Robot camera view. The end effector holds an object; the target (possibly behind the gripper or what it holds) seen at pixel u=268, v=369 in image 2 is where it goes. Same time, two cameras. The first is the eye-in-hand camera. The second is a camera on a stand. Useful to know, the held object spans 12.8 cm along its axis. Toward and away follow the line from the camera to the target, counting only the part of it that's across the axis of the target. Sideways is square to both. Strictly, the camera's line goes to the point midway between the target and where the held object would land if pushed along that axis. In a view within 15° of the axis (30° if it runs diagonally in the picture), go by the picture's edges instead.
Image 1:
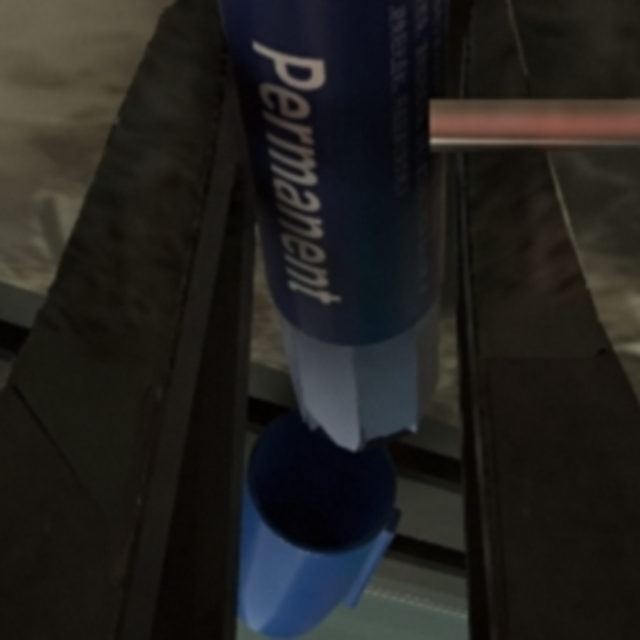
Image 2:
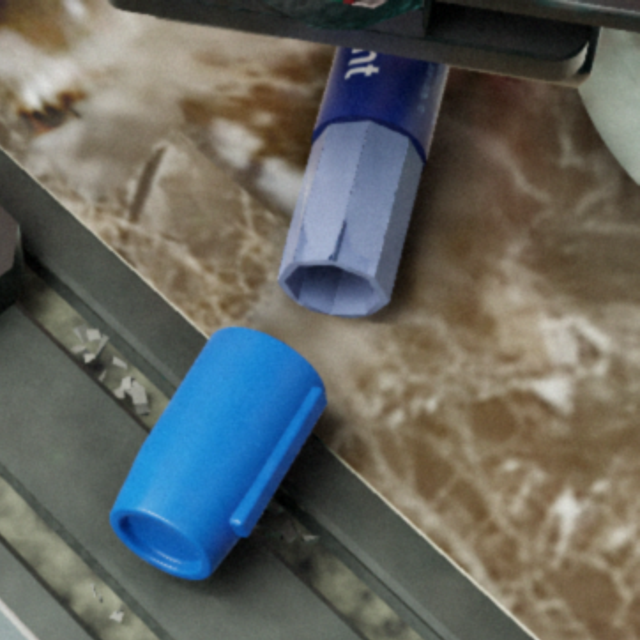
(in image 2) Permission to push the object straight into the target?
No. Swing the object's rear end 14.5° to the right, pivoting on its leading end. Shift the object 2 mm to the left and 3 mm toward the viewer. Then guide it straight in.
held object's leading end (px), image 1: [364, 381]
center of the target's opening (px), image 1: [323, 476]
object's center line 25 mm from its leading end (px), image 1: [356, 277]
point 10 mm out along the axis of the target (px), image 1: [337, 441]
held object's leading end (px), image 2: [332, 290]
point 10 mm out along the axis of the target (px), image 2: [297, 322]
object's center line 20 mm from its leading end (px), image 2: [359, 189]
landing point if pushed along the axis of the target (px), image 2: [275, 383]
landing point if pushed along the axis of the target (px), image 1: [333, 455]
